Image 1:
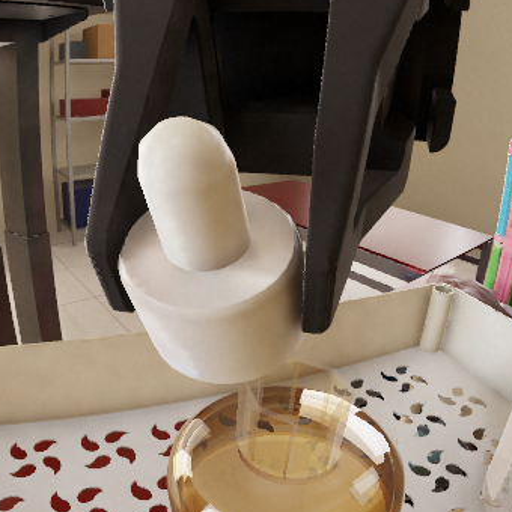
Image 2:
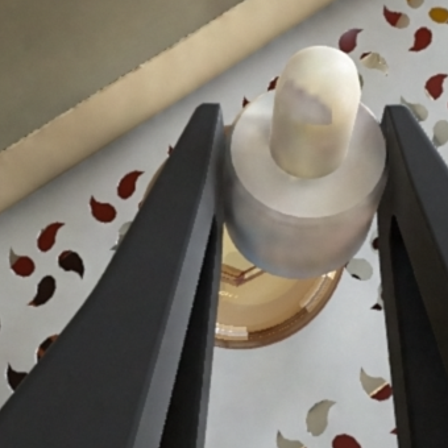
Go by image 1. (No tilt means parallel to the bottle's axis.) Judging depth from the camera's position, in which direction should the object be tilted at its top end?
Away from the camera's position
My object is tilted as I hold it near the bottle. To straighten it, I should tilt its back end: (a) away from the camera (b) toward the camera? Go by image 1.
a
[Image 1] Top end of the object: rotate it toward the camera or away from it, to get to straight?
Away
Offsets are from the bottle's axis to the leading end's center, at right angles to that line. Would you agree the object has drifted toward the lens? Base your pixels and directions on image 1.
Yes
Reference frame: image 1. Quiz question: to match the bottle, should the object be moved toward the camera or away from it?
Away from it
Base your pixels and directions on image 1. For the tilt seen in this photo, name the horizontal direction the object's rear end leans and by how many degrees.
Left, 3.8°
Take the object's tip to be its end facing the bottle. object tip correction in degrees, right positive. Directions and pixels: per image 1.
-3.8
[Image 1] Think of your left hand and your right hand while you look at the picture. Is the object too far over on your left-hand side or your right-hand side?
It's too far over on the left-hand side.
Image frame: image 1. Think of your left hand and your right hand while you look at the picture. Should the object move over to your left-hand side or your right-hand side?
It should move over to the right-hand side.
